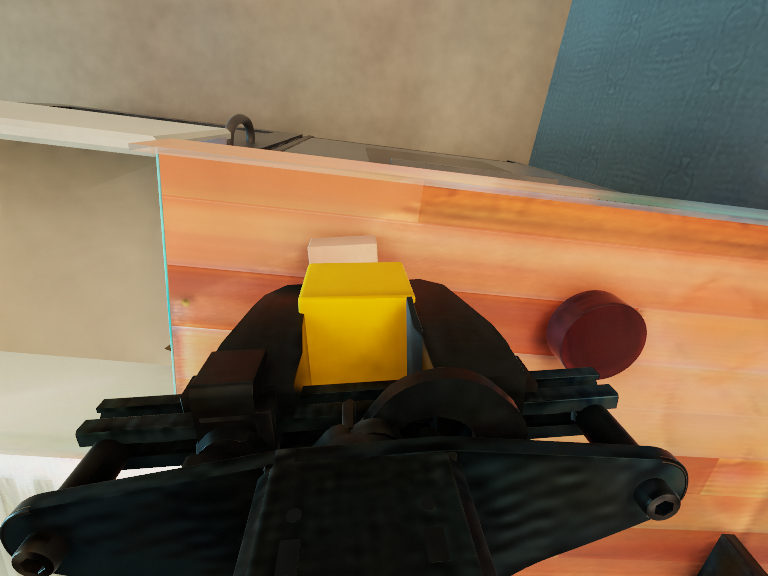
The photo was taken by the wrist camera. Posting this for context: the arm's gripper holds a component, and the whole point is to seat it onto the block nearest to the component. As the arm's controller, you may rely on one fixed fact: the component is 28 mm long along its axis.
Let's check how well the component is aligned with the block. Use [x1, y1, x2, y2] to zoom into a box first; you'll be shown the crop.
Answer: [220, 120, 500, 400]
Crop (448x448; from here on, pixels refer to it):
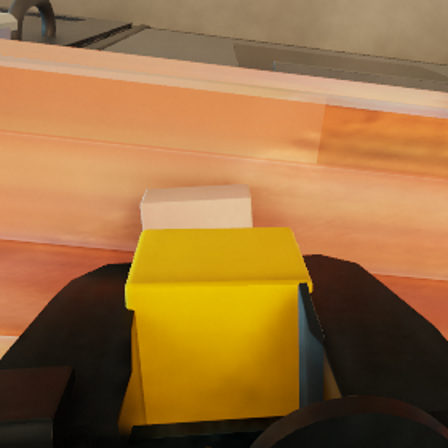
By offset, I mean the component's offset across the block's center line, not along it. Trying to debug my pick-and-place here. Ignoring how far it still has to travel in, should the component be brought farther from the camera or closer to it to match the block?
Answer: Farther
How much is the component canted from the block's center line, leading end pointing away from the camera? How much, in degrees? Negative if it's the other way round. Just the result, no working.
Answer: 1
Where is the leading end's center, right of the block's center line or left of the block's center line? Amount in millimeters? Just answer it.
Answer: right, 4.7 mm
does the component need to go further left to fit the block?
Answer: yes
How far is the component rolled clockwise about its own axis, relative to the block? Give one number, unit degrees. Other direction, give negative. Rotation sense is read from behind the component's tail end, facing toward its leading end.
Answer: 3
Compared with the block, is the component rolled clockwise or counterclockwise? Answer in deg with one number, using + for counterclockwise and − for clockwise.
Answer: -3
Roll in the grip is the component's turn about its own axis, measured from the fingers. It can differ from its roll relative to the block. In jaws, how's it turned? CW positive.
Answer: +2°
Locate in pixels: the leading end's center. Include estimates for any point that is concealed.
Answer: [218, 295]
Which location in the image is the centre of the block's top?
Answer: [199, 252]
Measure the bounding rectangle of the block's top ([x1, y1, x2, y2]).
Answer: [138, 197, 256, 305]
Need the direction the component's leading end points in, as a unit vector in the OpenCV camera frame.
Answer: [-0.07, -0.36, 0.93]
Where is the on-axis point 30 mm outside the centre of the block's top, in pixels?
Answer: [195, 301]
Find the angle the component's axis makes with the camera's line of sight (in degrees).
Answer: 23°
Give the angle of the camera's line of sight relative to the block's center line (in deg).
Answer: 21°
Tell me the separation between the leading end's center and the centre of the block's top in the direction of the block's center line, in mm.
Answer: 45.4 mm
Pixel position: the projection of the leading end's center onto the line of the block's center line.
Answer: [192, 334]
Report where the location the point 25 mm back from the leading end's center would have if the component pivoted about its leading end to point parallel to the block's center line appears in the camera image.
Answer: [217, 360]
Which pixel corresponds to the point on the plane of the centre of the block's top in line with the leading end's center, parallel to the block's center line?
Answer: [219, 222]
